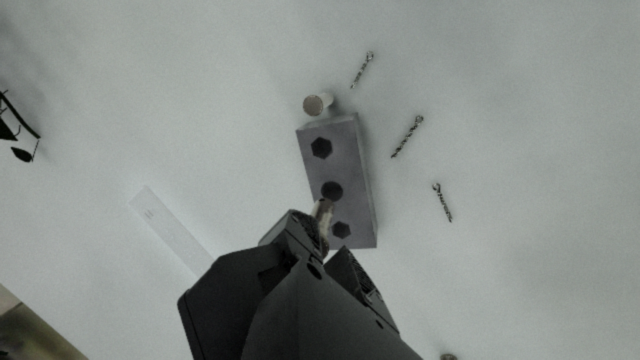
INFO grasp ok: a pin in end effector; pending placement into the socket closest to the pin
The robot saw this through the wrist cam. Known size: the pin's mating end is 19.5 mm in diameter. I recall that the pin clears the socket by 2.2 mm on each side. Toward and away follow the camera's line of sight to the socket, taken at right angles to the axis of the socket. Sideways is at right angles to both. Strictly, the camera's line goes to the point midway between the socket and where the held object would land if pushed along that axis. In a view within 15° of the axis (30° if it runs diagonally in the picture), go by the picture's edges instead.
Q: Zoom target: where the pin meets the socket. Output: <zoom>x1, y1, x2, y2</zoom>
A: <zoom>280, 140, 380, 240</zoom>
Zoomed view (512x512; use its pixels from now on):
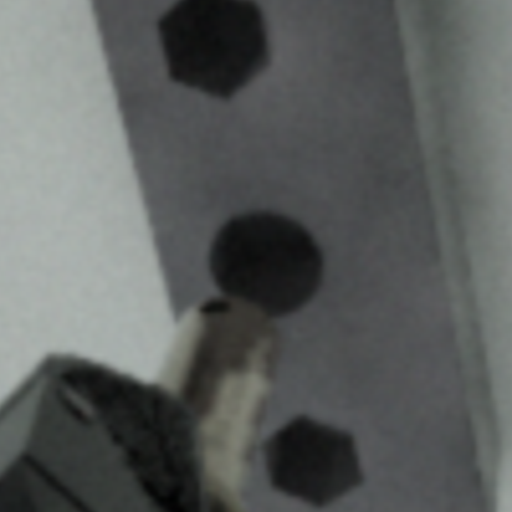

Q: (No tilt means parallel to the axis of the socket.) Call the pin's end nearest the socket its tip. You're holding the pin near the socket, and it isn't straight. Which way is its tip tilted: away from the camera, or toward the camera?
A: away

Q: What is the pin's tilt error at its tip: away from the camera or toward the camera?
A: The tip is off by 4° away from the camera.

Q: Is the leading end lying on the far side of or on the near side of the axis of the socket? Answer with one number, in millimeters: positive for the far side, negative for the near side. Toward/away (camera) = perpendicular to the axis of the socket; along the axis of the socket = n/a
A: -1.5

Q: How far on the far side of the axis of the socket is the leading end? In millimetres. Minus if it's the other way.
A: -1.5

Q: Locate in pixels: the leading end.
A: (228, 344)

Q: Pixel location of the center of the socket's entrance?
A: (265, 264)

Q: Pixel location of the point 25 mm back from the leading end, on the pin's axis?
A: (204, 411)

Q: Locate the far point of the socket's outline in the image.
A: (245, 310)

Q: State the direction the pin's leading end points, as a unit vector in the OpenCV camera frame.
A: [0.18, -0.34, 0.92]

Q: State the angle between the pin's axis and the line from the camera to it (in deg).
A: 28°

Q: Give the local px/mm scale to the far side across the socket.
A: 4.3

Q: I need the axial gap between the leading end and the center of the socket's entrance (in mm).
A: 37.2 mm

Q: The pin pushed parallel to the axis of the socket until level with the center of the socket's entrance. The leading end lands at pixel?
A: (267, 258)
